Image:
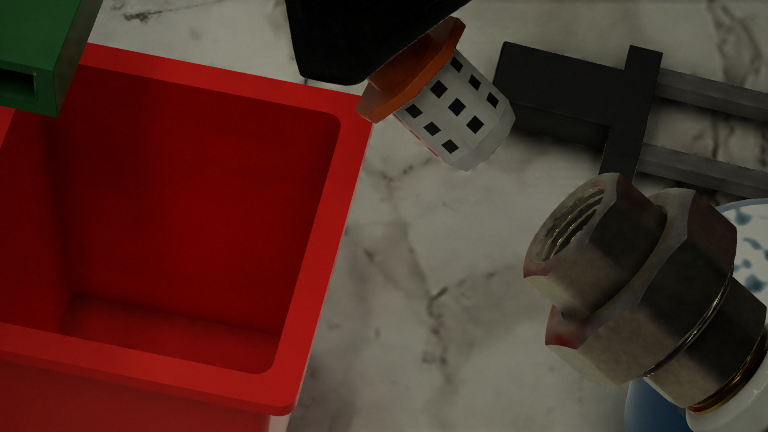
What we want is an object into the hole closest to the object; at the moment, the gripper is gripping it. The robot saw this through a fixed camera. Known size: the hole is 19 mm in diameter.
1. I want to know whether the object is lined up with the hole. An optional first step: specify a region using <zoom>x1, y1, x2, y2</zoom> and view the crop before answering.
<zoom>280, 0, 620, 340</zoom>
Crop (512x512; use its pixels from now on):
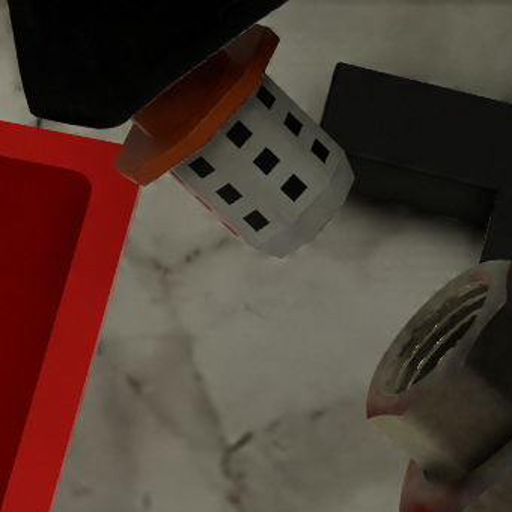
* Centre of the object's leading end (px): (312, 216)
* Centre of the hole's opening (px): (433, 334)
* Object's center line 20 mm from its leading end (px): (204, 111)
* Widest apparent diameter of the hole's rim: 145 px
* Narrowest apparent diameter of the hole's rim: 44 px
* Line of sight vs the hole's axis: 72.5°
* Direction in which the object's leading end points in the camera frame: [0.70, 0.66, 0.28]
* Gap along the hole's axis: 22.3 mm
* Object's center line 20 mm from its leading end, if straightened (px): (198, 116)
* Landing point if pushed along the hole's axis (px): (437, 326)
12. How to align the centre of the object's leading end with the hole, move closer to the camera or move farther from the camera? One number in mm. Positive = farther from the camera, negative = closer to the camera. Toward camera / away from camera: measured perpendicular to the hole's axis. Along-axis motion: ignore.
-1.2
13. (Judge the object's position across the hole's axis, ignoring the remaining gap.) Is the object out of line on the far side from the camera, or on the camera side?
On the far side from the camera, 1.2 mm.
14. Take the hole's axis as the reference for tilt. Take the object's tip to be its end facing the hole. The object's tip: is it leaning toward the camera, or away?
away
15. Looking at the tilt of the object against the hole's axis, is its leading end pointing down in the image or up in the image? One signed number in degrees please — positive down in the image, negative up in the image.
2.8
